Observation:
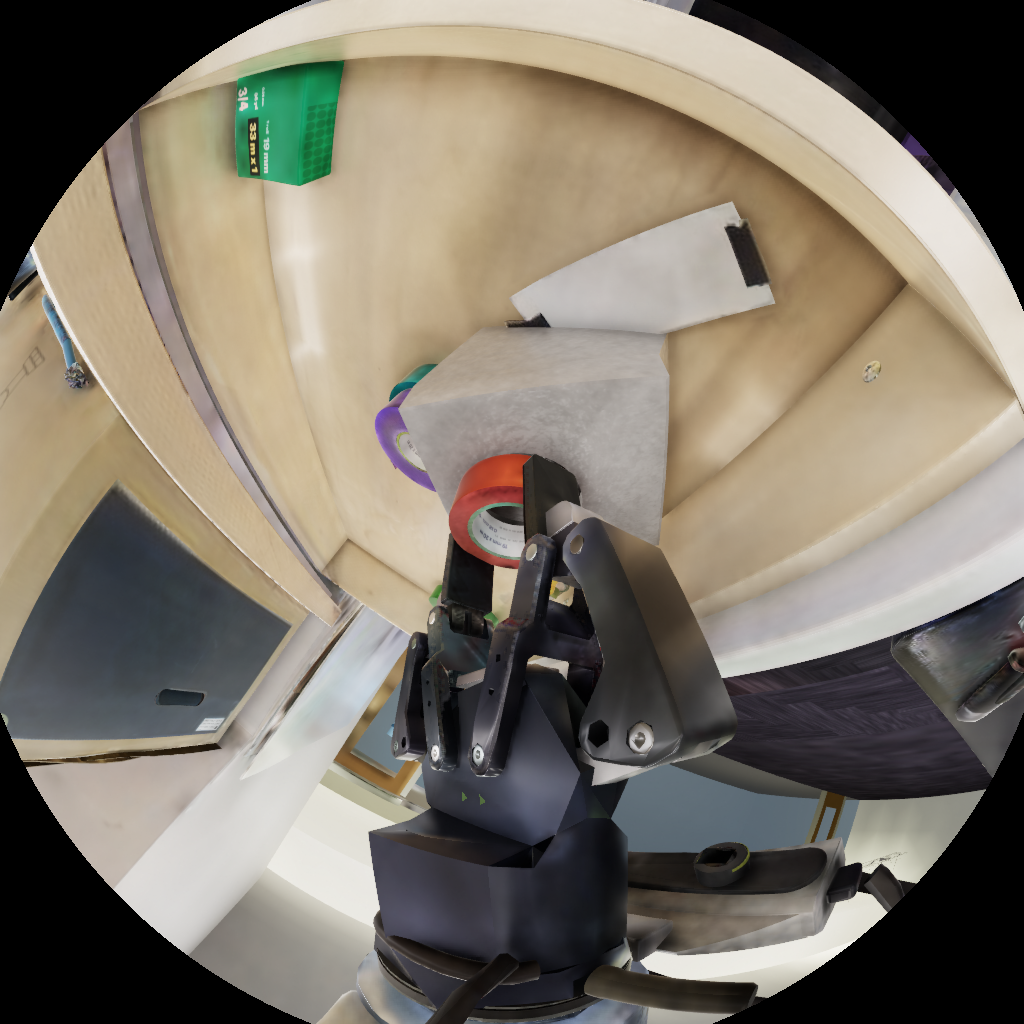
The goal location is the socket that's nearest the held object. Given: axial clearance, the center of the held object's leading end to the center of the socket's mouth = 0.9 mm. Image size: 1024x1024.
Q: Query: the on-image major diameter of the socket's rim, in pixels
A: 120 px
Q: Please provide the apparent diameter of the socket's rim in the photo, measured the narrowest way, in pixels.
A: 86 px
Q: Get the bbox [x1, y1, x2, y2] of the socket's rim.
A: [462, 453, 582, 539]
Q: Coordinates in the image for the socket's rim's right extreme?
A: (582, 510)
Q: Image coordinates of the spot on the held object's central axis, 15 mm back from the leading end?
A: (513, 526)
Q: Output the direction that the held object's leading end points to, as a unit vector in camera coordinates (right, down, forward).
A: [0.12, -0.73, 0.67]
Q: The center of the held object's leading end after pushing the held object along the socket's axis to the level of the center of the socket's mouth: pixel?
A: (517, 499)
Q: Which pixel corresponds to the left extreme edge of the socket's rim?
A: (462, 491)
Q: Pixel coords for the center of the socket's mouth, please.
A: (522, 501)
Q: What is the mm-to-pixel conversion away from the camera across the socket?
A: 1.6
